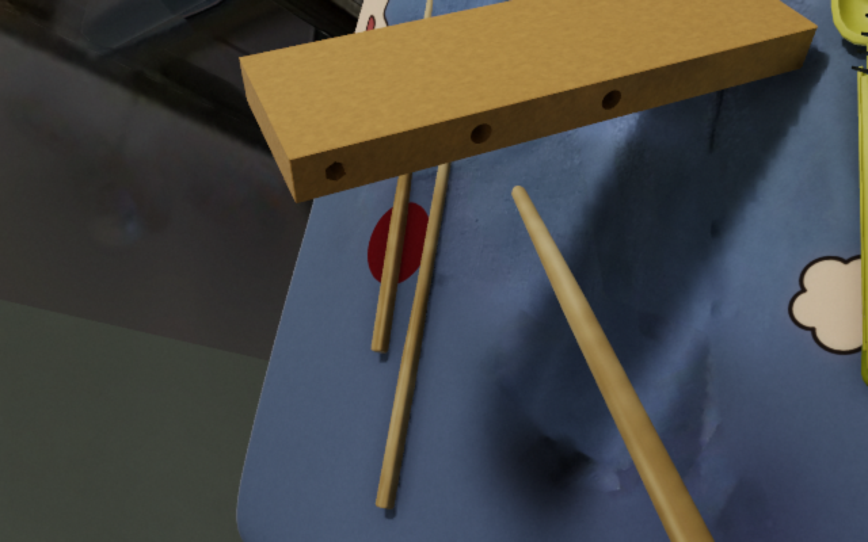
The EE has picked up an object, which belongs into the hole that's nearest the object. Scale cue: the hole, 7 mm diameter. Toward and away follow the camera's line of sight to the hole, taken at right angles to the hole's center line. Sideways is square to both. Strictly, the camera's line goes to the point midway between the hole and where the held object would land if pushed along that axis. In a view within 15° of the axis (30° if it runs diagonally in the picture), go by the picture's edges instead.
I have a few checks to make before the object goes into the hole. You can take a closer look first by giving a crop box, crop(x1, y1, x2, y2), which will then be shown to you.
crop(410, 100, 610, 300)
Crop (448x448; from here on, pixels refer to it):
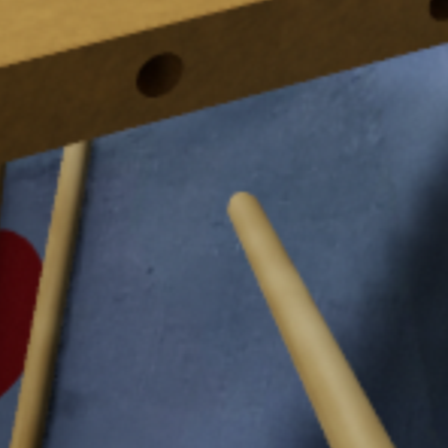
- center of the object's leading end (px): (240, 201)
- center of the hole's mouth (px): (159, 75)
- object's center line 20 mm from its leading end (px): (285, 293)
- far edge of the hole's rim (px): (171, 90)
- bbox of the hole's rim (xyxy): [136, 52, 183, 97]
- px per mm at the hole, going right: 7.5
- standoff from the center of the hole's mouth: 31 mm
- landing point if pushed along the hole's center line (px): (133, 62)
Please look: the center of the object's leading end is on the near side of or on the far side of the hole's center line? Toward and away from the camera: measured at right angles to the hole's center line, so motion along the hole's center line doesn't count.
near side
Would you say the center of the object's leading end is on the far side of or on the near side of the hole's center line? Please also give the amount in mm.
5 mm to the near side
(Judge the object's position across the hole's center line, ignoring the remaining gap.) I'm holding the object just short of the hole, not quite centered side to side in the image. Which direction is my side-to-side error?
Leftward.
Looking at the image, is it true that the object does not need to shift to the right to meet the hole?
No
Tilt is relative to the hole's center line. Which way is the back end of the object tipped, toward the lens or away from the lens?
Toward the lens
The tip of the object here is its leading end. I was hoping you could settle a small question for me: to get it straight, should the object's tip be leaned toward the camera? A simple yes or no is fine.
Yes
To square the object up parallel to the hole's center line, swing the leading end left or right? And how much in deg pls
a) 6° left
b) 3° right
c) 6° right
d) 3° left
a
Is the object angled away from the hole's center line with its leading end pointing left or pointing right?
right
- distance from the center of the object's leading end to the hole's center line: 5 mm
